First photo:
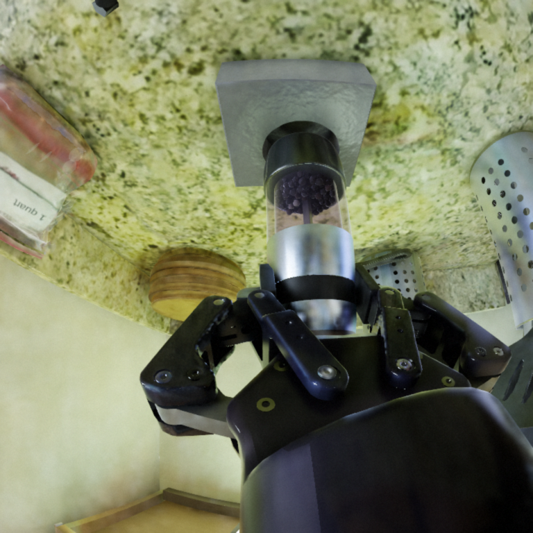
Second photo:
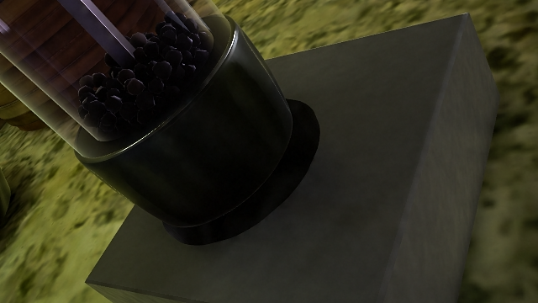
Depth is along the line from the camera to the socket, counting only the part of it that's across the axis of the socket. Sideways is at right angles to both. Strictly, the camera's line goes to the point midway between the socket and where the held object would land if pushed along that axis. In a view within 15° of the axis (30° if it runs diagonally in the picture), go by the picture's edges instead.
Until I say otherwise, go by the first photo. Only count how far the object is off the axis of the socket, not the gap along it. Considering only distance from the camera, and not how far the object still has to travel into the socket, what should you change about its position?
Move it closer to the camera
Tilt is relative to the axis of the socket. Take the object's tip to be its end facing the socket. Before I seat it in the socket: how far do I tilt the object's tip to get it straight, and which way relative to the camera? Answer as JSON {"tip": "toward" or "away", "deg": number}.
{"tip": "away", "deg": 2.1}
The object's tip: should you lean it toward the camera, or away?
away
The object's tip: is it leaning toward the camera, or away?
toward
